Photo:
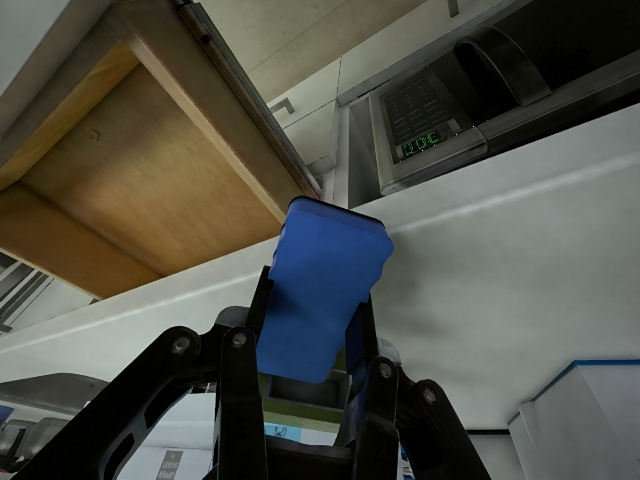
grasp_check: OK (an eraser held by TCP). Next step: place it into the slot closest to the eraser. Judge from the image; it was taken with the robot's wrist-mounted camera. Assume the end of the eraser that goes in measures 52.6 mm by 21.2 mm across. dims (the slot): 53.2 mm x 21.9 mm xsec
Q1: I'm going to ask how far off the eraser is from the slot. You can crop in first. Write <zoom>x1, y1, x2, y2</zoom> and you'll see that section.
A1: <zoom>110, 180, 410, 480</zoom>
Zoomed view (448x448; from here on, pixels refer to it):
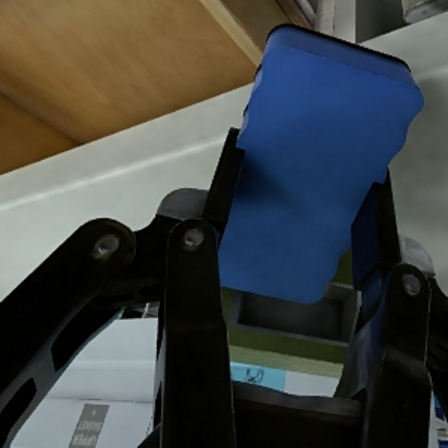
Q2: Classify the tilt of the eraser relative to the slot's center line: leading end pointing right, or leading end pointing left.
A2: left
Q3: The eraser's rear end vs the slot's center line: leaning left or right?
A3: right
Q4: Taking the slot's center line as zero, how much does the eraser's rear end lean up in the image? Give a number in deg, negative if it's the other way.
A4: 20
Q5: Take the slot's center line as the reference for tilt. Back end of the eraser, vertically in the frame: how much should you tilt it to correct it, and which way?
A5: 20°, down
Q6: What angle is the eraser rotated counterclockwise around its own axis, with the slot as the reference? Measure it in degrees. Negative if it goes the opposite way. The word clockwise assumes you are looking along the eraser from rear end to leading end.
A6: -1
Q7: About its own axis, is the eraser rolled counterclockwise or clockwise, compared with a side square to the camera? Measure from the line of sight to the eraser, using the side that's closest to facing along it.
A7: counterclockwise
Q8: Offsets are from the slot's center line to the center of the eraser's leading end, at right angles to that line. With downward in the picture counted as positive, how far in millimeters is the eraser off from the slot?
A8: -9.7 mm
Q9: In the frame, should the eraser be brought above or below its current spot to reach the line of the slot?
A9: Below
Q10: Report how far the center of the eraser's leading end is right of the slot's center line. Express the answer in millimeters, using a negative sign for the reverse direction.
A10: -20.3
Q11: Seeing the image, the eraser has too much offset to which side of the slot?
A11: The left
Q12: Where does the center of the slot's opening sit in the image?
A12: (300, 305)
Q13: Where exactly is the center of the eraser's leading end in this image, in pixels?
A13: (260, 272)
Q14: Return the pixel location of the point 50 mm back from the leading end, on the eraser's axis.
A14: (295, 185)
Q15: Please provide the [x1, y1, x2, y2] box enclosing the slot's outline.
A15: [235, 268, 357, 344]
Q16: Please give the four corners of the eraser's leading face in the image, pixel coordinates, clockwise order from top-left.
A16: (213, 240), (311, 263), (311, 306), (201, 283)
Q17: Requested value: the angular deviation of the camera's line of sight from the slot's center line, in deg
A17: 20°
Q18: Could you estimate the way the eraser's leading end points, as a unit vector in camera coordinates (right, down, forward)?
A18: [-0.32, 0.85, 0.42]
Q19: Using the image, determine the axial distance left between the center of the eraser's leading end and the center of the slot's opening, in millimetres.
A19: 7.7 mm
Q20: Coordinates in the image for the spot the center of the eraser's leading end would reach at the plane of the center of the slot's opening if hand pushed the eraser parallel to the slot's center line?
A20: (257, 277)
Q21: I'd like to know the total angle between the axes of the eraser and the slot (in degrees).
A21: 21°
